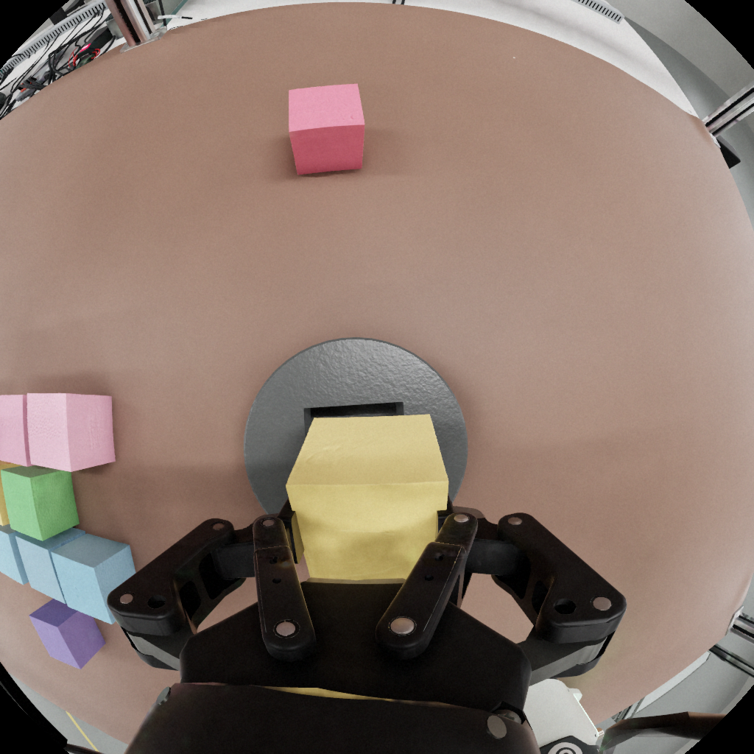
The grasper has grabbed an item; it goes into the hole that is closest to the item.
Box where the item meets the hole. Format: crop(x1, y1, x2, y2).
crop(230, 330, 490, 590)
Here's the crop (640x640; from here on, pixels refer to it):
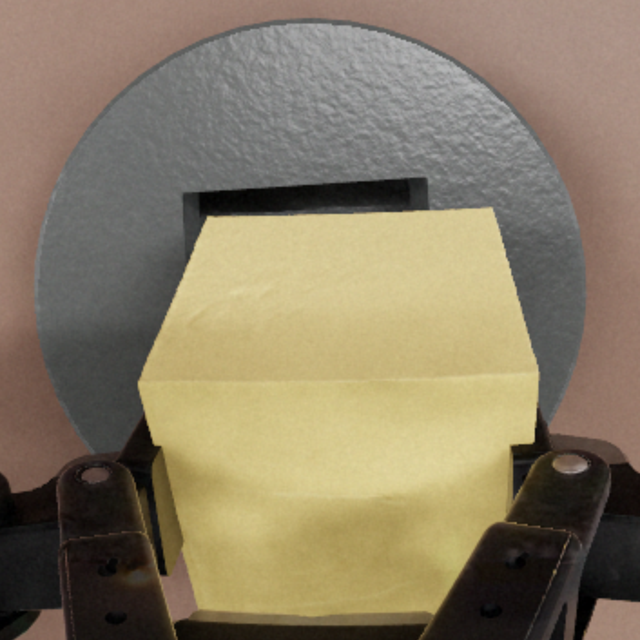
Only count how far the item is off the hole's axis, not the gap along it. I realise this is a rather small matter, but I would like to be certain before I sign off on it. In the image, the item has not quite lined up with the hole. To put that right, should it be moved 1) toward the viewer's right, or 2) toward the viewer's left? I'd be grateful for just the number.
2
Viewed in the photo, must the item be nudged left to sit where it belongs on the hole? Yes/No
Yes
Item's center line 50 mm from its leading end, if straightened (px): [377, 385]
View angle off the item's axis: 34.2°
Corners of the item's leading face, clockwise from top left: [205, 215], [493, 206], [487, 421], [238, 427]
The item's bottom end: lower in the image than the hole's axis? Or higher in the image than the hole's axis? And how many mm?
Lower, 1.3 mm
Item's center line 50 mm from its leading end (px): [346, 481]
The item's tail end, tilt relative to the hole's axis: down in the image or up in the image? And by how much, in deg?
Down, 22.7°
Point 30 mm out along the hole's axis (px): [314, 326]
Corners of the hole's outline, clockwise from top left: [180, 191], [427, 176], [440, 407], [200, 424]
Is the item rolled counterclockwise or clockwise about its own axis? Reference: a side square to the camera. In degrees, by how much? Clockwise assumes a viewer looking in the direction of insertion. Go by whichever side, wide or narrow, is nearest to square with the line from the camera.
Counterclockwise, 5.9°
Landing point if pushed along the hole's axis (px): [348, 308]
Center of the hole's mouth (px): [312, 304]
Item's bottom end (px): [355, 328]
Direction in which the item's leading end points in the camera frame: [0.03, -0.33, 0.94]
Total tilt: 23.5°
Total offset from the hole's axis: 9.5 mm
